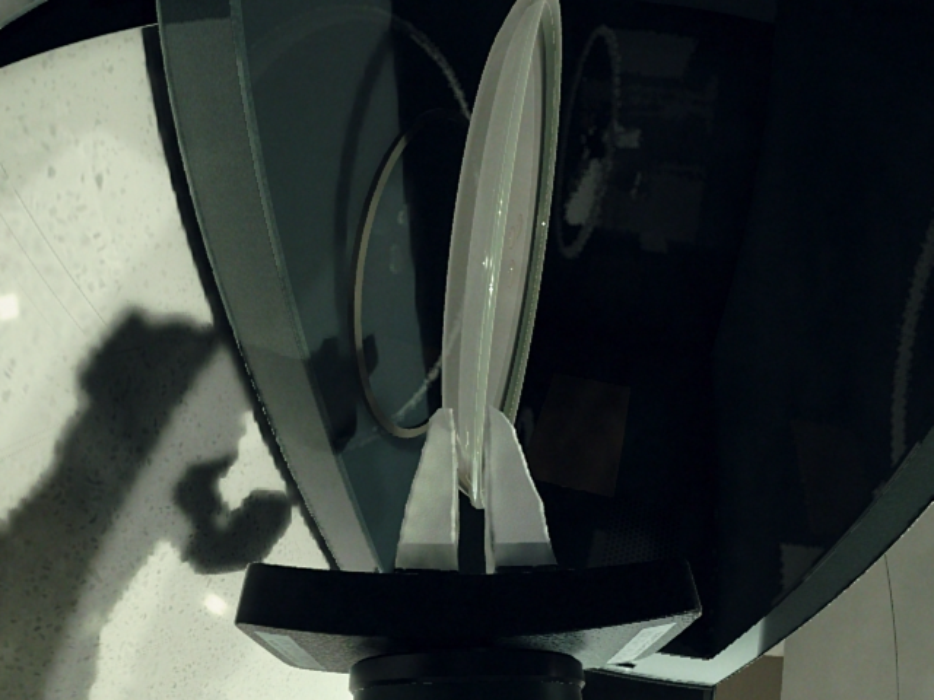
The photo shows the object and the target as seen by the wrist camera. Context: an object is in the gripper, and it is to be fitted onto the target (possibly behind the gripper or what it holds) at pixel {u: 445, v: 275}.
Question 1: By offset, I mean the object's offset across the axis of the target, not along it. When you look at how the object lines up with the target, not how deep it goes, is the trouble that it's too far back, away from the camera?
Yes
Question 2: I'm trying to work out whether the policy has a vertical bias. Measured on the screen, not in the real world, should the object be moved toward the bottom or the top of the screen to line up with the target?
Bottom
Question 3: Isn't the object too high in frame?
Yes
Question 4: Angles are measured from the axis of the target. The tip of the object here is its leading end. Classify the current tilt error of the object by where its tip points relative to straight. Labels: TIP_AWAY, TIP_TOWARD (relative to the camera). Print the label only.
TIP_TOWARD
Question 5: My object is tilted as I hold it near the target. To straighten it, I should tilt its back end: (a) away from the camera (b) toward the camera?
b
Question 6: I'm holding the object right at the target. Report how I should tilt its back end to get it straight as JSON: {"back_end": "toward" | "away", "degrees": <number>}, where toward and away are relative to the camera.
{"back_end": "toward", "degrees": 7.6}
